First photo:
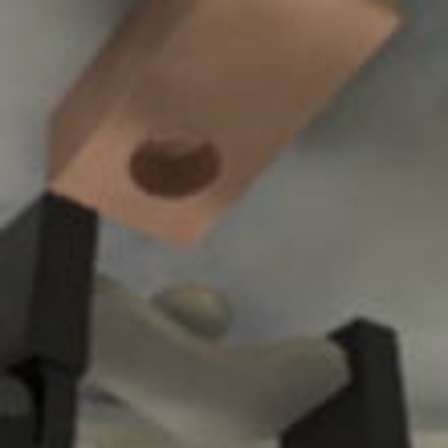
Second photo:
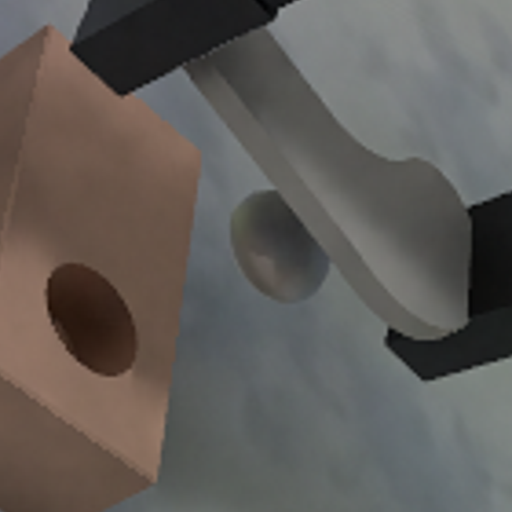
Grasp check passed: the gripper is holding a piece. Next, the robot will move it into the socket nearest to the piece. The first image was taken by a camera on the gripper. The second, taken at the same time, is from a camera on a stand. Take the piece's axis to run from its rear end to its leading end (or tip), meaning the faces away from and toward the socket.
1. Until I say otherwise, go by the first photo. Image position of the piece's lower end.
(185, 298)
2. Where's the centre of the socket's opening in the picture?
(174, 166)
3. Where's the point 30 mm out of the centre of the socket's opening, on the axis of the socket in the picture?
(190, 322)
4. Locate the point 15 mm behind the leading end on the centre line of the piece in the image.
(195, 387)
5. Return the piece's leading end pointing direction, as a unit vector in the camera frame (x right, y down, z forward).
[-0.07, -0.58, 0.81]
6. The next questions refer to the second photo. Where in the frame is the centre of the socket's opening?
(92, 319)
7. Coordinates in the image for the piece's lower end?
(253, 261)
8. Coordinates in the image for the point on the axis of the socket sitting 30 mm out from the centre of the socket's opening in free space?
(292, 199)
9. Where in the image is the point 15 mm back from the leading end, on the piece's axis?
(362, 199)
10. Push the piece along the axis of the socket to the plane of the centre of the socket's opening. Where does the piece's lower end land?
(102, 350)
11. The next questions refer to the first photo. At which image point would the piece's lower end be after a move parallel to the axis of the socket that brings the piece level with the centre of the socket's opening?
(174, 183)
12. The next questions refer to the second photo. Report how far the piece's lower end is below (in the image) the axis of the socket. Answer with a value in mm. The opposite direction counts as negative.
3.5
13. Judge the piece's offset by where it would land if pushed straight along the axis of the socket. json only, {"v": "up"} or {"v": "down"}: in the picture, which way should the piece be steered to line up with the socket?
{"v": "up"}
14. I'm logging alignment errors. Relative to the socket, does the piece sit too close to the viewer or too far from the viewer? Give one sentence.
It sits too close to the viewer.
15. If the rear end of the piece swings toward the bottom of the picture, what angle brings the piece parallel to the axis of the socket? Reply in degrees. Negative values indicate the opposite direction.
-1
